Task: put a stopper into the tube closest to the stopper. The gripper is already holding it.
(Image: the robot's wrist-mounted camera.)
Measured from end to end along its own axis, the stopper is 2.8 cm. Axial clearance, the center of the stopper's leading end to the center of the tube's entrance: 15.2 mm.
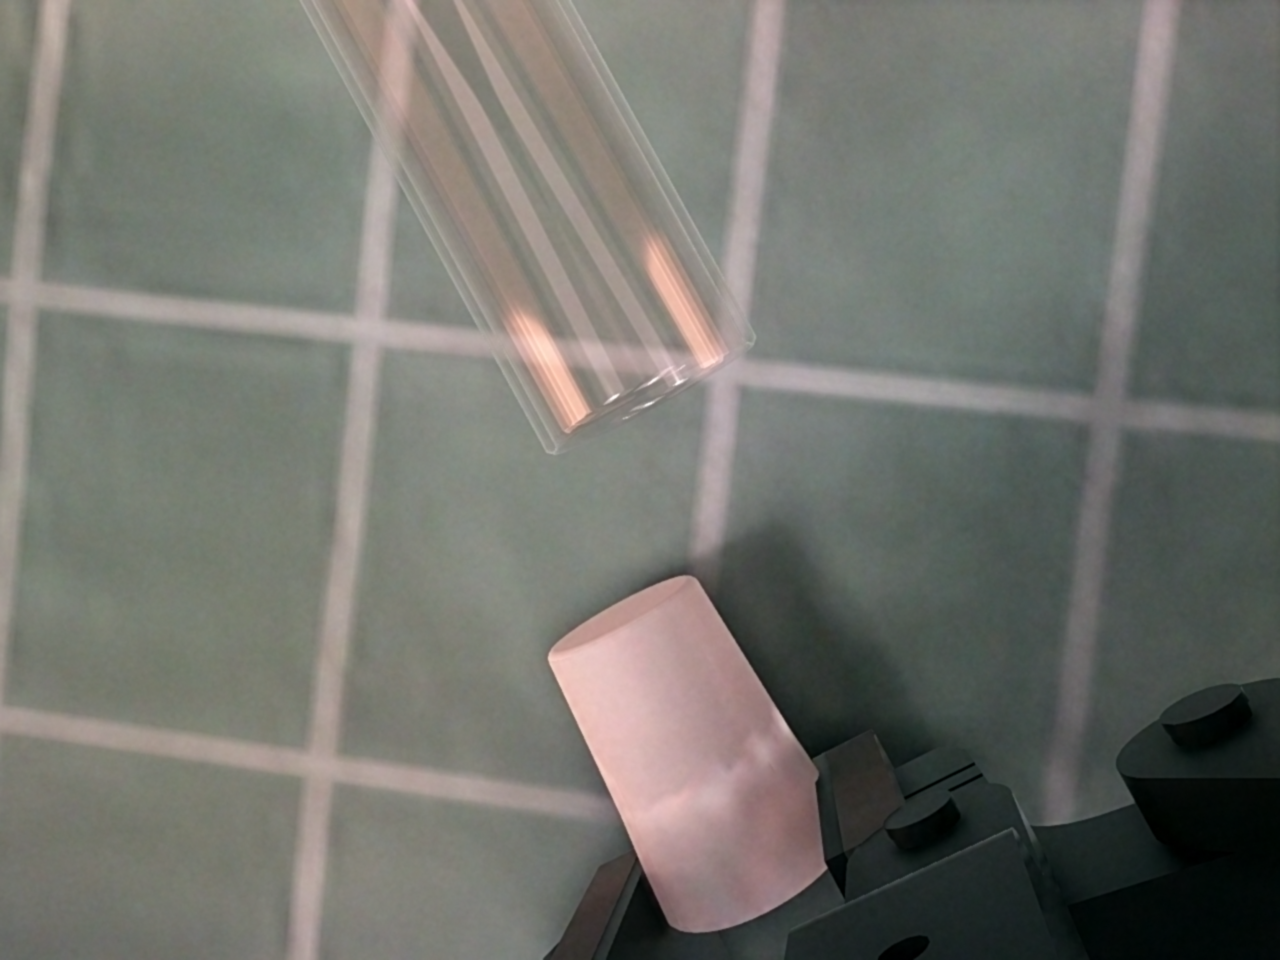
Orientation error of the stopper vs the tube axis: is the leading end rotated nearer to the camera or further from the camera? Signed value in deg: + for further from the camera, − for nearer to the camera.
-4
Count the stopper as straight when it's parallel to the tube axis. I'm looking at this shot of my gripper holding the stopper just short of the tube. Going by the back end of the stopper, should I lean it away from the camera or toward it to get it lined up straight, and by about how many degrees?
Toward the camera, 4°
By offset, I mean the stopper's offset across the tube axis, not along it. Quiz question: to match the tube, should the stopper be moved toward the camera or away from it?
Toward it
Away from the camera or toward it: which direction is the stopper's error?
Away from the camera.
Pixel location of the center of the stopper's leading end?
[619, 613]
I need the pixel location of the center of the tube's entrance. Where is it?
[652, 398]
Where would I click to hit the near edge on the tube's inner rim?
[654, 386]
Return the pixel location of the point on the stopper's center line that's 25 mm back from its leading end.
[744, 843]
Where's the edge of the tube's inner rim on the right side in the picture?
[748, 345]
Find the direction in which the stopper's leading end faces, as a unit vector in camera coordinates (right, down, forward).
[-0.47, -0.88, -0.05]
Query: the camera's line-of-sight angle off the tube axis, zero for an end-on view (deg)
86°
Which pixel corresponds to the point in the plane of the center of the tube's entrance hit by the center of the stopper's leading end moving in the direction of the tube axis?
[541, 471]
